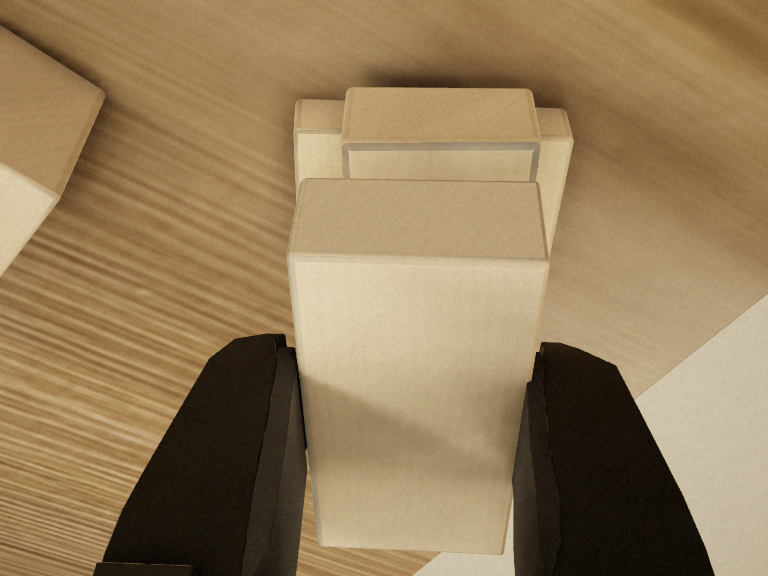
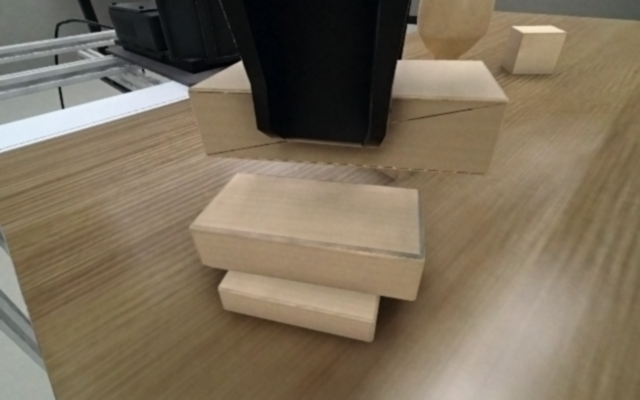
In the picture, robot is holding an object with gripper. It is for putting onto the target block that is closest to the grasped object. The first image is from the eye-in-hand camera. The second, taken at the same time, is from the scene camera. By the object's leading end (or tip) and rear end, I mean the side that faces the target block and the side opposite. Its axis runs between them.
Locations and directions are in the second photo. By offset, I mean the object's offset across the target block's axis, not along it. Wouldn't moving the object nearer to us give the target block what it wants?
Yes
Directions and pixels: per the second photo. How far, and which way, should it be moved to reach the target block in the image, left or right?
9.4 mm left
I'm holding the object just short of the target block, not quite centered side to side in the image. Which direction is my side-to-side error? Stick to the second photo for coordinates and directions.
Rightward.
